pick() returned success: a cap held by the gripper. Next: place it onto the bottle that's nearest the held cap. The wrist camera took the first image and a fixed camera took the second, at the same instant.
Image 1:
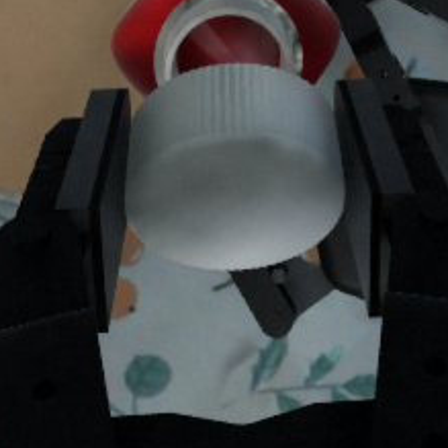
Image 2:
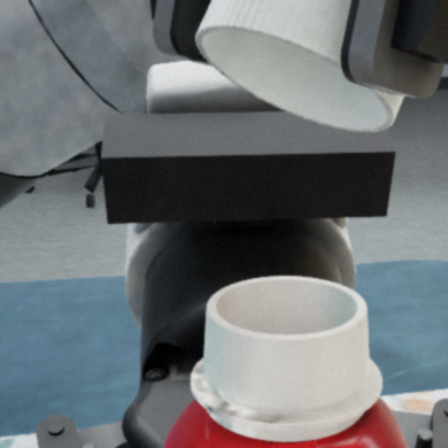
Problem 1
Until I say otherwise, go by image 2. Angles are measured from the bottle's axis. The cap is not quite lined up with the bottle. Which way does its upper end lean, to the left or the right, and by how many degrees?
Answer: To the right, 22°
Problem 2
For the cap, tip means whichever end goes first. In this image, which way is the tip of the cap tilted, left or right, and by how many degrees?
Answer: Left, 22 degrees
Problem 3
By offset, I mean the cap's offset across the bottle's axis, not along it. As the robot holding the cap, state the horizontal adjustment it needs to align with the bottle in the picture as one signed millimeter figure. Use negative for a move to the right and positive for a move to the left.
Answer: +1.0 mm
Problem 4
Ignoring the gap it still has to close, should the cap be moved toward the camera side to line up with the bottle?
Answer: Yes
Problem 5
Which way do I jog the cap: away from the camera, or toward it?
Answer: toward
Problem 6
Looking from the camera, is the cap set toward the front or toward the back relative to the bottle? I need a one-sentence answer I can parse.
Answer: It is set toward the back.
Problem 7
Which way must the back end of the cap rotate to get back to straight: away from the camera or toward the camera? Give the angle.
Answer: Toward the camera, 28°
